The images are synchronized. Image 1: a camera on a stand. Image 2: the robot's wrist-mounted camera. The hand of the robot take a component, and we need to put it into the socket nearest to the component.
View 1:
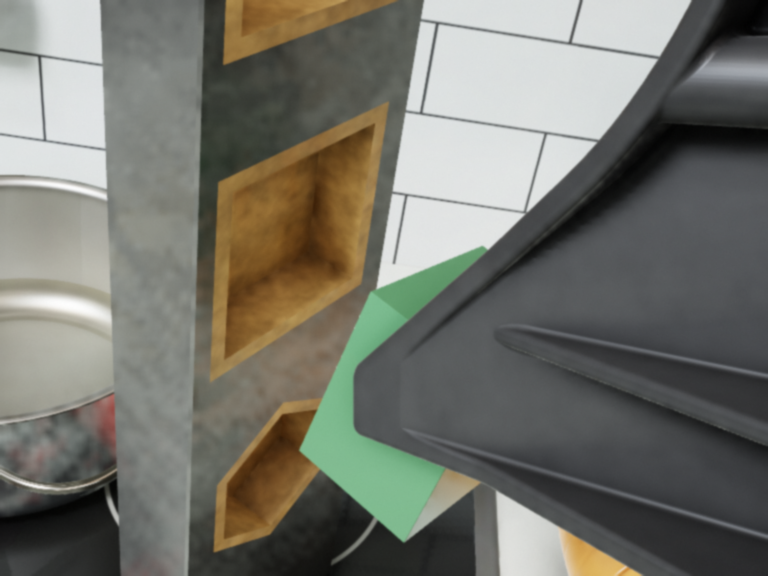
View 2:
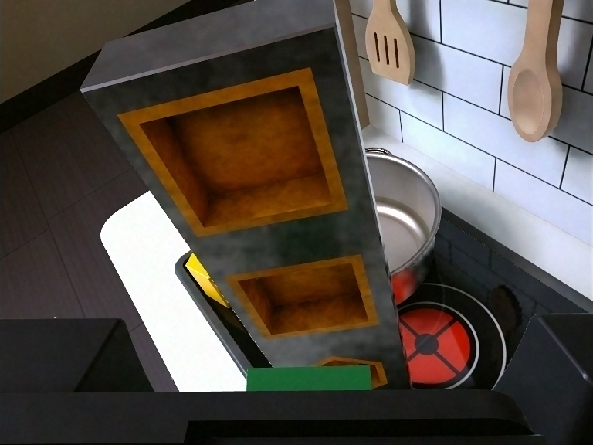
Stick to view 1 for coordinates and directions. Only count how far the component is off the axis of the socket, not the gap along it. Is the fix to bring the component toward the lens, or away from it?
Toward the lens, 4.9 mm.
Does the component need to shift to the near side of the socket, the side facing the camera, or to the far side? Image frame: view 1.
near
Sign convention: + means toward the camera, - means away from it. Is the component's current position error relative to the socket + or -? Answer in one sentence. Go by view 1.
The error is -.
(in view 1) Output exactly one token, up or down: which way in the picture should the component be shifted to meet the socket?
up
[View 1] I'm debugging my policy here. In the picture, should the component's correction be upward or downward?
Upward
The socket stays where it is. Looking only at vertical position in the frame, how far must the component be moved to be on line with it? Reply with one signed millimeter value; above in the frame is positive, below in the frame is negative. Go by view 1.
+7.9 mm
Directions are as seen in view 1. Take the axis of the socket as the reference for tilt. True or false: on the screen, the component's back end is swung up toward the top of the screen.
False
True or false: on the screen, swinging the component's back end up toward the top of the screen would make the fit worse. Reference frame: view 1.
False
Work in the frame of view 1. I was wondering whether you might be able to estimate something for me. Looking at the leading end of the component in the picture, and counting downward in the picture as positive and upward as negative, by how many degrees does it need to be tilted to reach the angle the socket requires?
+6°
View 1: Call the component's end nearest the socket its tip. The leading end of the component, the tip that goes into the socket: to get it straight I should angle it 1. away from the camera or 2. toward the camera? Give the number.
1
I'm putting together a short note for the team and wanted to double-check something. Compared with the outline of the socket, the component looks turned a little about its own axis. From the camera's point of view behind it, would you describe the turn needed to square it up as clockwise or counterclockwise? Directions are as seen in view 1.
Counterclockwise
